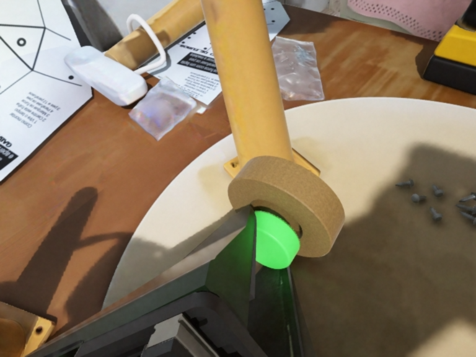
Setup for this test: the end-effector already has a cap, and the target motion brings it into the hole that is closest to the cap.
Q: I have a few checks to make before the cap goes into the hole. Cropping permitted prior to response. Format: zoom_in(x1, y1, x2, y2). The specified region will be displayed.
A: zoom_in(220, 170, 340, 290)
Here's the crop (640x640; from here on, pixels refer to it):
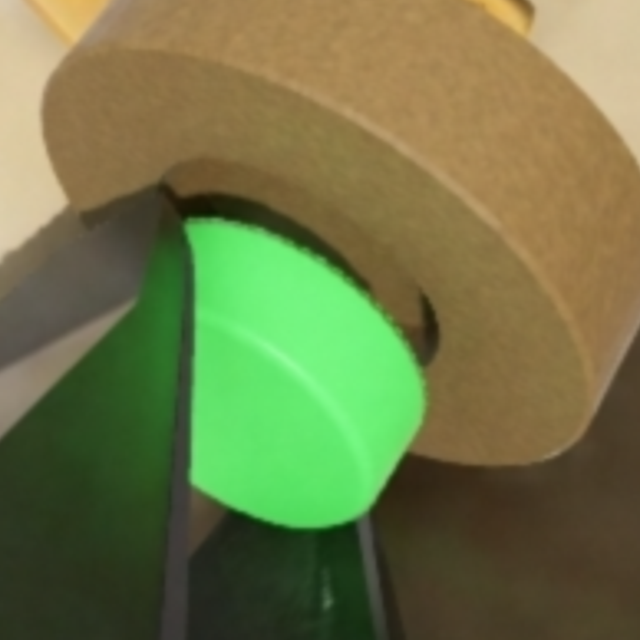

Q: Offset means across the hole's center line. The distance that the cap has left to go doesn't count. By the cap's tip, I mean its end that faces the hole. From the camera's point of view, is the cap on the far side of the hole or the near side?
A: The near side

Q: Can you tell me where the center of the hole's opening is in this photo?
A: (292, 270)

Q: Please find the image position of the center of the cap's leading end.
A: (278, 337)

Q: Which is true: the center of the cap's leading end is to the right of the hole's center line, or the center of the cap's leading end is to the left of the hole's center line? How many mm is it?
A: 2.6 mm right

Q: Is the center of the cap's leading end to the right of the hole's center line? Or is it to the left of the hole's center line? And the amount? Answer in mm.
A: 2.6 mm right

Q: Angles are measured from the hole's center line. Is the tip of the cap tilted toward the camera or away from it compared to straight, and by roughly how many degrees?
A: Away from the camera, 8°

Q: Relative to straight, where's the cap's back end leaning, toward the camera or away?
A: It's leaning toward the camera.

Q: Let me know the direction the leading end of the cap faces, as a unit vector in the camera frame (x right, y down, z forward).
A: [0.55, -0.61, 0.58]

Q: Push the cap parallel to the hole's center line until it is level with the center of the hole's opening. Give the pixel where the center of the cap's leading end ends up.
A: (317, 278)

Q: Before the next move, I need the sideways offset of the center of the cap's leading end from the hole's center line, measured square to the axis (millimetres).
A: 3.1
